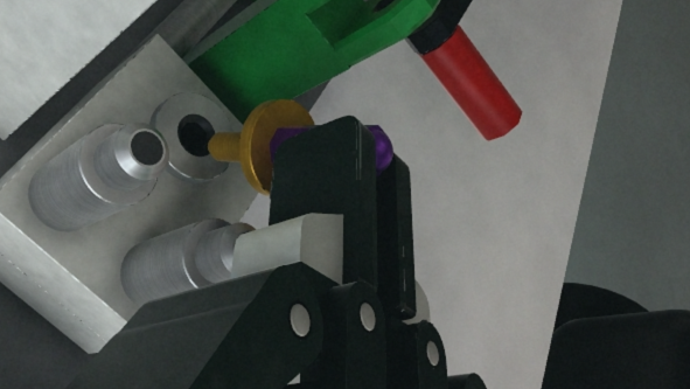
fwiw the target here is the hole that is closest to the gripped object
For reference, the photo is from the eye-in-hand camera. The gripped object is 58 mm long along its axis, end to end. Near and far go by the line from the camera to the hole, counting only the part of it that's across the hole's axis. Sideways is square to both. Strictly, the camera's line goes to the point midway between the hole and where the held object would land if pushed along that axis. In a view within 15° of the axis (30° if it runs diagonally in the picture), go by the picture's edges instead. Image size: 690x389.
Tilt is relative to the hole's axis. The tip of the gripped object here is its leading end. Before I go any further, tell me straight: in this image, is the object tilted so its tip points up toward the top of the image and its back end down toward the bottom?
Yes

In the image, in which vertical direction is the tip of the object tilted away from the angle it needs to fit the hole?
Up

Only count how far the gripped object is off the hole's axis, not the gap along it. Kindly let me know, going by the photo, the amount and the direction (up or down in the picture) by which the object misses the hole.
Down, 5 mm
